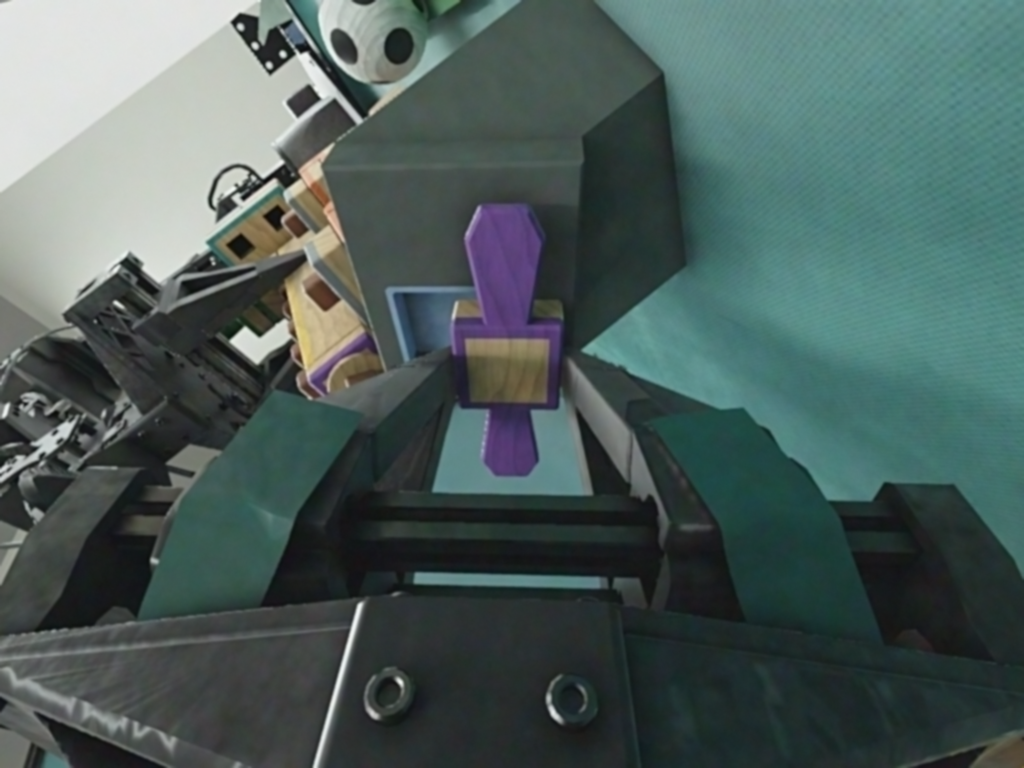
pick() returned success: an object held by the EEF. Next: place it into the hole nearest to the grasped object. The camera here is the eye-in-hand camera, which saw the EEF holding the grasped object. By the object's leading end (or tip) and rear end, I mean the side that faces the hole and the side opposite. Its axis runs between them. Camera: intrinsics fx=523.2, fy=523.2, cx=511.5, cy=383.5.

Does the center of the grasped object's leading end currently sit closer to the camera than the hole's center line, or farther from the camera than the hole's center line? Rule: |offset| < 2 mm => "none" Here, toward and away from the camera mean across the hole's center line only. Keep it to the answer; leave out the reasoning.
Closer
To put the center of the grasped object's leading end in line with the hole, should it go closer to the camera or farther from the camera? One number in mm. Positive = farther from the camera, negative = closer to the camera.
4.0
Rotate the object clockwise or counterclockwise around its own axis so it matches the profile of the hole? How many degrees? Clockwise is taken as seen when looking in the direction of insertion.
Counterclockwise, 1°
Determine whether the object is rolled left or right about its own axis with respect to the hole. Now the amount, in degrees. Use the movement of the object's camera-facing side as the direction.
Right, 1°
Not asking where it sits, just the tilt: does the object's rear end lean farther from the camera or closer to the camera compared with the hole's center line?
Closer
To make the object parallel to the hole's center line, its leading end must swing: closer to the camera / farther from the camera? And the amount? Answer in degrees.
Closer, 8°
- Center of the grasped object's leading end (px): (509, 341)
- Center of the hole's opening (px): (454, 333)
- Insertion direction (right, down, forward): [0.05, -0.74, 0.68]
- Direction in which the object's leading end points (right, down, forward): [0.03, -0.63, 0.77]
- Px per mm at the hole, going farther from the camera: 2.3
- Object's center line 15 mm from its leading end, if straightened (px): (507, 376)
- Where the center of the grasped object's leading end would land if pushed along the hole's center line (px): (510, 332)
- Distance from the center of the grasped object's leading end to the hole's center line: 18.4 mm
